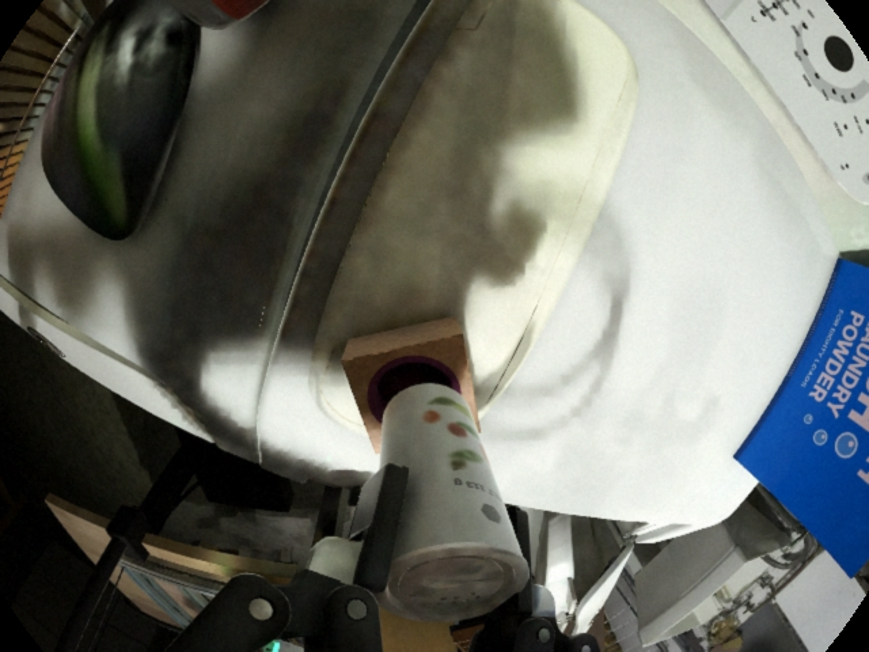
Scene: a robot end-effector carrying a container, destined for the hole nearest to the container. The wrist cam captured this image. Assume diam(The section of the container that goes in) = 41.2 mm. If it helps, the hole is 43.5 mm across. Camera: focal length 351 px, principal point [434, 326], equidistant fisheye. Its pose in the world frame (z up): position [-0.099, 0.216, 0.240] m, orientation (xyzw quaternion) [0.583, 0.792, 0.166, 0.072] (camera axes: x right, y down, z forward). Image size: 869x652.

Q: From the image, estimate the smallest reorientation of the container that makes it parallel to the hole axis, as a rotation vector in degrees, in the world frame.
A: [0, 3, 0]
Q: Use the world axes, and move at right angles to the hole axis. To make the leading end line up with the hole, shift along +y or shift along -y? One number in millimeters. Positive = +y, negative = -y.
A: -3.3
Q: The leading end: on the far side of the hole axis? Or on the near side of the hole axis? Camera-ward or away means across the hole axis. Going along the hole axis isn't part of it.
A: near side
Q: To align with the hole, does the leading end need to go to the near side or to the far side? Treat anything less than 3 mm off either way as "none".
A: far side
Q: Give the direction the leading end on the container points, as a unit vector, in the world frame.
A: [0.06, 0.01, -1.00]
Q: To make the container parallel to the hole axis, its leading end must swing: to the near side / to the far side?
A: near side
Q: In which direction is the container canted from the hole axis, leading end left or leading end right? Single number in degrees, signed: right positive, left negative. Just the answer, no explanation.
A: -1
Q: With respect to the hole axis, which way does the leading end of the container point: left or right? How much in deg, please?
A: left, 1 degree
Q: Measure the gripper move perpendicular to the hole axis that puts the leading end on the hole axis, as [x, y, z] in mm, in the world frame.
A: [6.5, -3.3, 0.0]
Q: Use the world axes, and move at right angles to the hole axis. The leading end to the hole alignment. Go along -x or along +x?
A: +x
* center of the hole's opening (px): [414, 398]
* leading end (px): [427, 423]
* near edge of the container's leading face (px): [424, 383]
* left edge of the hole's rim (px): [374, 400]
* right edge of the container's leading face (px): [471, 418]
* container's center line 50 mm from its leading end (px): [438, 499]
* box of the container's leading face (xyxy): [382, 383, 471, 457]
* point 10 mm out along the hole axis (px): [415, 408]
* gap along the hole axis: 30.4 mm
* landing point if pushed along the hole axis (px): [423, 389]
